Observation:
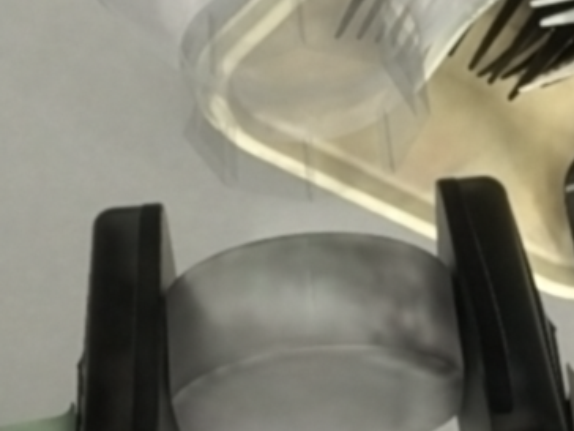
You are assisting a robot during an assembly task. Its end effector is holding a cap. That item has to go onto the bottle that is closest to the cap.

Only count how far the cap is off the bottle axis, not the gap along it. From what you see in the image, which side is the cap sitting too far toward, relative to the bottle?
The left
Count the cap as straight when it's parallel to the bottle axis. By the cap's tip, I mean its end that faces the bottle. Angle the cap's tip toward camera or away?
away
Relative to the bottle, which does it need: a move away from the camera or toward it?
toward
